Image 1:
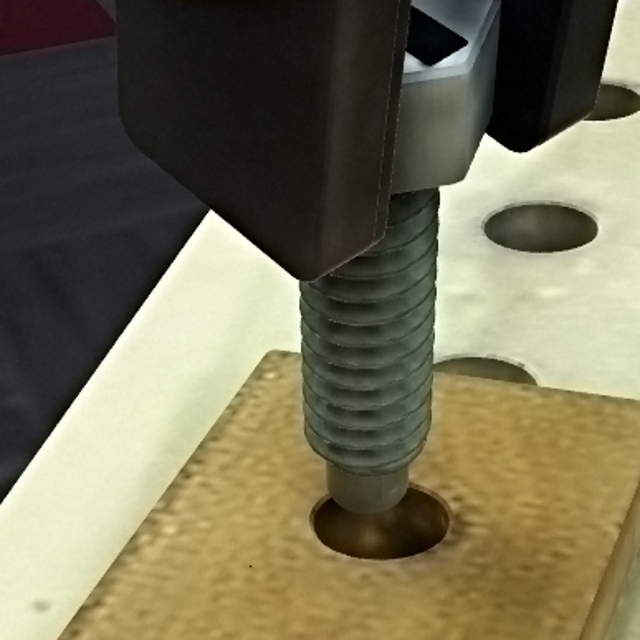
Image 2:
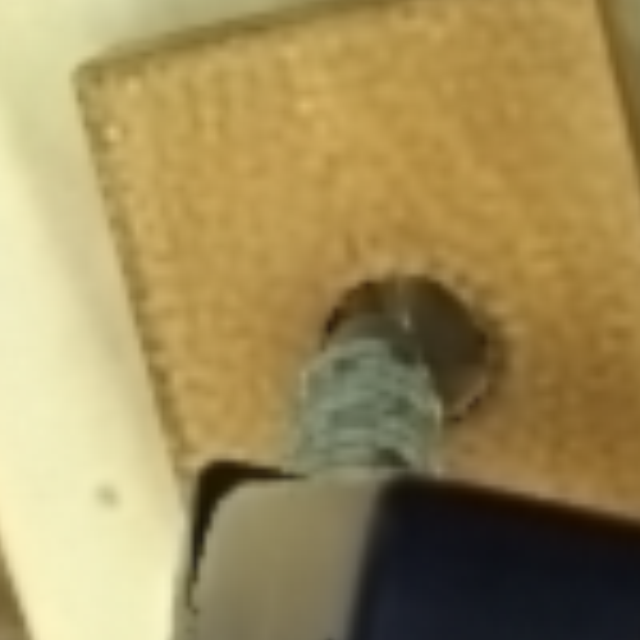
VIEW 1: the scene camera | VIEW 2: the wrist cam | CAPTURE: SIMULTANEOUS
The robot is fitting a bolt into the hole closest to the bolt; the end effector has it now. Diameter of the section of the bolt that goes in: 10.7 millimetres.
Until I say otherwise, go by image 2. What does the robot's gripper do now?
Tilt the bolt's rear end 9° left and 13° toward the top of the picture, pivoting on its leading end. Shift the bolt 1.9 mm right and 0.8 mm toward the bottom of the picture. Then slide it straight in.
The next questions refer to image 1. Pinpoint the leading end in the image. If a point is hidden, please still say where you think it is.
(367, 485)
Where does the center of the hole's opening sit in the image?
(381, 518)
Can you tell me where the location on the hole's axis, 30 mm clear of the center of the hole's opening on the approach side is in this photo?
(377, 210)
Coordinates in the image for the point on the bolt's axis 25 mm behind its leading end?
(367, 281)
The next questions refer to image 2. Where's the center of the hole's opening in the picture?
(405, 356)
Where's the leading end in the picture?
(373, 353)
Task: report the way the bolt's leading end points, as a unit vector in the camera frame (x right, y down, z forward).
[0.13, -0.39, 0.91]
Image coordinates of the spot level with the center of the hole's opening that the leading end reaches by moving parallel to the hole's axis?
(380, 344)
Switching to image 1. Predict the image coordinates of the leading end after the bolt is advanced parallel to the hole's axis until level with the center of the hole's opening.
(367, 508)
